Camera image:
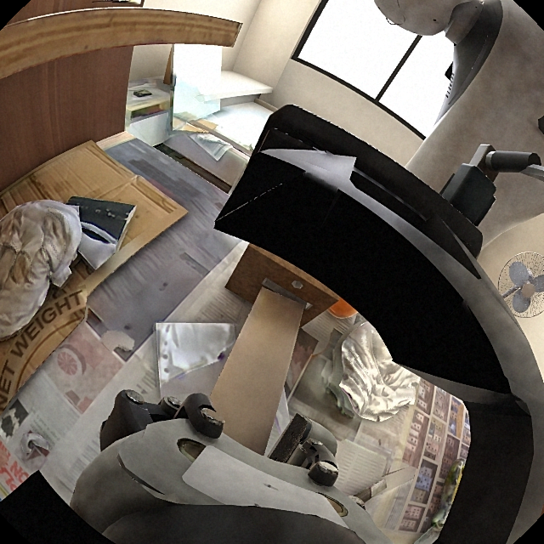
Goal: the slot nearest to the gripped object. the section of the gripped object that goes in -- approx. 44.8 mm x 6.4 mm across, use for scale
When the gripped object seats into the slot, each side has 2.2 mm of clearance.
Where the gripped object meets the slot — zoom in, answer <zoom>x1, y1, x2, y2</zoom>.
<zoom>190, 250, 420, 480</zoom>
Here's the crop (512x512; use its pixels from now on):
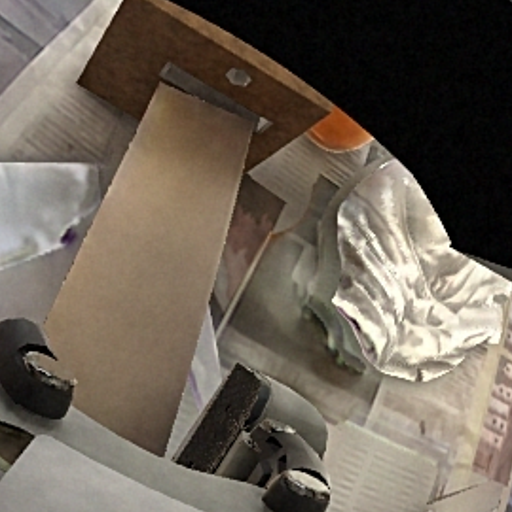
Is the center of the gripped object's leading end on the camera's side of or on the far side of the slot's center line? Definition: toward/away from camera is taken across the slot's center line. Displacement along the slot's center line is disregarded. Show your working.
Leading end at (205, 106), slot at (215, 99)
Gap along the axis ≈ 3.8 mm
Pushed straight in, it lands at (208, 100)
Its miss has a component of 3.4 px away from the camera
Scale that way ≈ 1.38 px/mm
Offset = 3.4 / 1.38 = 2.5 mm
=> Far side
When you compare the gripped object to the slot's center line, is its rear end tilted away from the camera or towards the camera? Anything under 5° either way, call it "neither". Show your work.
Leading end at (205, 106)
50 mm back along its center line: (176, 190)
If it were straight, that would be at (166, 203)
The difference has a component of 13.3 px towards the camera
At about 1.17 px/mm, that's 13.3 / 1.17 = 11.4 mm
Its rear end leans asin(11.4 / 50) = 13° that way, so its leading end points away from the camera
=> Towards
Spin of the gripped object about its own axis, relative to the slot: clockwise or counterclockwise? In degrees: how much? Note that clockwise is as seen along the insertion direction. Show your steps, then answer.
Across its leading end, its midline runs from (159, 85) to (251, 127)
Matched to the slot, that would run from (162, 79) to (248, 132)
So it's rolled about 9° counterclockwise
=> 9° counterclockwise
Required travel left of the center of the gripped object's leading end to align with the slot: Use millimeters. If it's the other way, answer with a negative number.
-2.9
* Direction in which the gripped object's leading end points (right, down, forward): [0.24, -0.54, 0.81]
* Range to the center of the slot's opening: 24.2 cm
